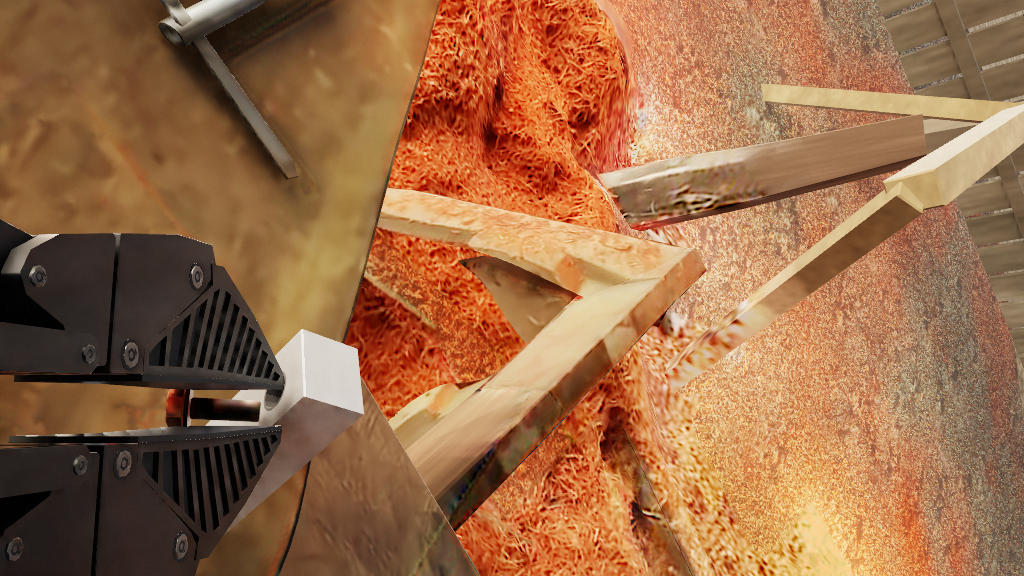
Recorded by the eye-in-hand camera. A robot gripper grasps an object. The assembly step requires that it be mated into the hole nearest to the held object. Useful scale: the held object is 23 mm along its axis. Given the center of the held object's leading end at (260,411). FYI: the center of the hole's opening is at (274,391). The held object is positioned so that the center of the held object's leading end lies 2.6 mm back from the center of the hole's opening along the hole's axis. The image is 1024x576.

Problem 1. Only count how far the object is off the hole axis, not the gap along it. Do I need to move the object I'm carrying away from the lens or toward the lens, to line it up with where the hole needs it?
I need to move it away from the lens.
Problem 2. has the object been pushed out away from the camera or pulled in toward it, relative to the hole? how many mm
pulled in toward the camera, 1.3 mm
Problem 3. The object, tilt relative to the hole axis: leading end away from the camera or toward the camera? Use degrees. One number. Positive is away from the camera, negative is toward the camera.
-25.1
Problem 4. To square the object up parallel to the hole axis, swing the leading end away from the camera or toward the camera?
Away
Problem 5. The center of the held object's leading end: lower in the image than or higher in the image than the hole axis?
Lower
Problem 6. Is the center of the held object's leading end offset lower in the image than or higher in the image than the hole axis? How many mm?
Lower, 6.2 mm
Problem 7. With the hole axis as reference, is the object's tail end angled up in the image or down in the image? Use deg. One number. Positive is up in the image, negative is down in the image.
-14.5
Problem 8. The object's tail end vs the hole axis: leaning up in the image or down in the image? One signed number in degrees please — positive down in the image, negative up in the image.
14.5
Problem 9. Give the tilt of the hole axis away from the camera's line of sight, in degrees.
64.7°
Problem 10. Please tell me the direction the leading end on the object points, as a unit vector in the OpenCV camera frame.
[0.95, 0.07, 0.29]
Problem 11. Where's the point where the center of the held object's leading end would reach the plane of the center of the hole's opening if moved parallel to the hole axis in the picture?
(269,413)
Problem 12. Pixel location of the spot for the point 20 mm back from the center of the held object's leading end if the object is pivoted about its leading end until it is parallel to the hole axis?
(188,391)
